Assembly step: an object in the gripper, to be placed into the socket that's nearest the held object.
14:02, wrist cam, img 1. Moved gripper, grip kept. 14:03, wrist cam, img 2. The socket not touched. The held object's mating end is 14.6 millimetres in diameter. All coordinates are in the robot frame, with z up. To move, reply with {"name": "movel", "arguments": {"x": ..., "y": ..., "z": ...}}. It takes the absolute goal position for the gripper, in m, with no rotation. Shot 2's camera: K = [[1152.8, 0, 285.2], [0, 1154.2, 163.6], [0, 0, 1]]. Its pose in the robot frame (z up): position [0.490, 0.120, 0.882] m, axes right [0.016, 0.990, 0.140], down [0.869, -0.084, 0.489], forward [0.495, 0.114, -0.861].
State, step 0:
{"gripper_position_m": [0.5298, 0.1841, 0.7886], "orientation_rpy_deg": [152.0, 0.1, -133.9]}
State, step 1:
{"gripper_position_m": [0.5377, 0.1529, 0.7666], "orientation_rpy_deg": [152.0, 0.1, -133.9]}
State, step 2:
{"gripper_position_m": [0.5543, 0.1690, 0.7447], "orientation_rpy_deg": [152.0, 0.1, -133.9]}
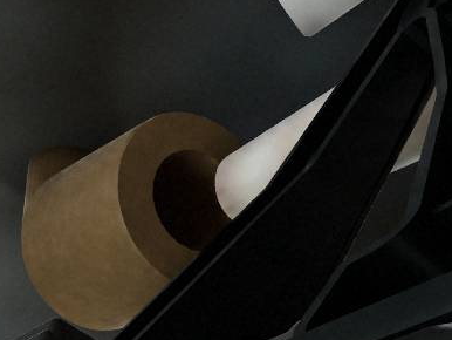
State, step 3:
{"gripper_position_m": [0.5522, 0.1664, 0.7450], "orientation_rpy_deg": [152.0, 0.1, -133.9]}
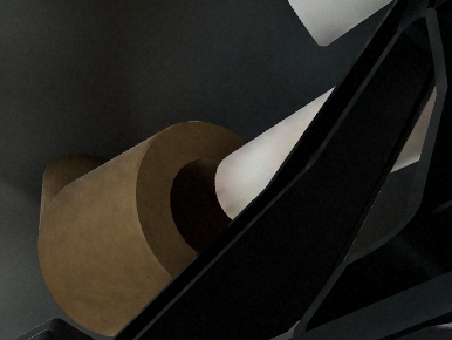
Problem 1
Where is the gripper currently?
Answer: [0.5522, 0.1664, 0.7450]
